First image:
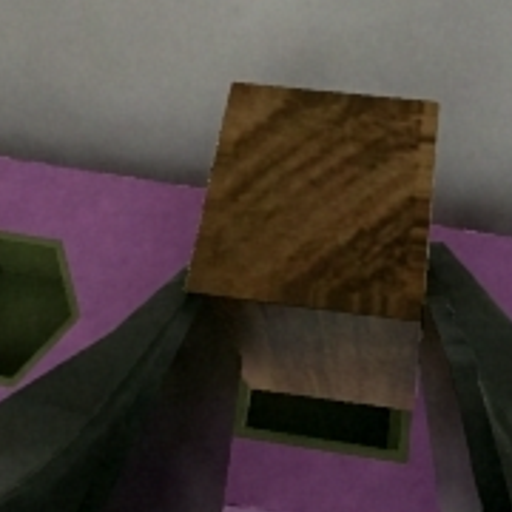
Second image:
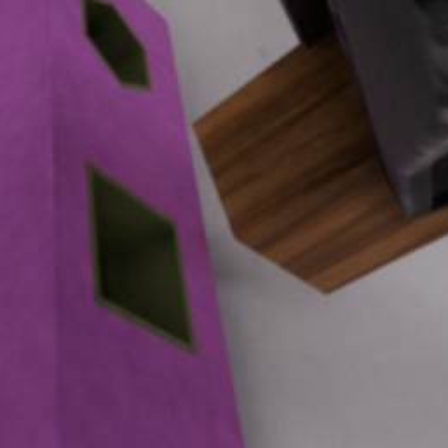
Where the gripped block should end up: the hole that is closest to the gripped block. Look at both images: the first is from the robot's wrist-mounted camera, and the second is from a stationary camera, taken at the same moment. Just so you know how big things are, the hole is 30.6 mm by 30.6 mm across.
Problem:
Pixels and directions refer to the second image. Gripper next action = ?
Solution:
Swing the gripped block's back end 9° down in the image, pivoting on its leading end. Then slide it straight in.
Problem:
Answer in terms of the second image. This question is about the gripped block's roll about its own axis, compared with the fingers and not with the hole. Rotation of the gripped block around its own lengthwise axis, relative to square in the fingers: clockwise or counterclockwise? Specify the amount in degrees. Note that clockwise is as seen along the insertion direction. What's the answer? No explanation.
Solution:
Clockwise, 9°
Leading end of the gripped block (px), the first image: (341, 312)
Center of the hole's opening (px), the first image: (330, 356)
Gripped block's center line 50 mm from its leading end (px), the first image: (323, 214)
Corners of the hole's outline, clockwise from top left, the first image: (269, 271), (410, 294), (398, 451), (242, 426)
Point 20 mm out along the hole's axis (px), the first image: (339, 326)
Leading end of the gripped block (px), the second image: (256, 208)
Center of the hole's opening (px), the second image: (140, 257)
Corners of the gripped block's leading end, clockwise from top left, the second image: (190, 123), (274, 183), (326, 296), (233, 240)
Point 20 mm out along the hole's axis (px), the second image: (224, 222)
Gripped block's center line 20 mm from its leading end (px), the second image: (354, 148)
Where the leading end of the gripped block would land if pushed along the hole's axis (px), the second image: (141, 256)
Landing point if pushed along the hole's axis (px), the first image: (329, 355)
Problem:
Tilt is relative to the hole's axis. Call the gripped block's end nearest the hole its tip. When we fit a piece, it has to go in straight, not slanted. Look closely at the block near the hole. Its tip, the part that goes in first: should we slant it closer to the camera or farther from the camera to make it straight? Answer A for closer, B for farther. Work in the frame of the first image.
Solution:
A
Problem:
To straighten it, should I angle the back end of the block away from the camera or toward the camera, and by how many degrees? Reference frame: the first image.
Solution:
Away from the camera, 5 degrees
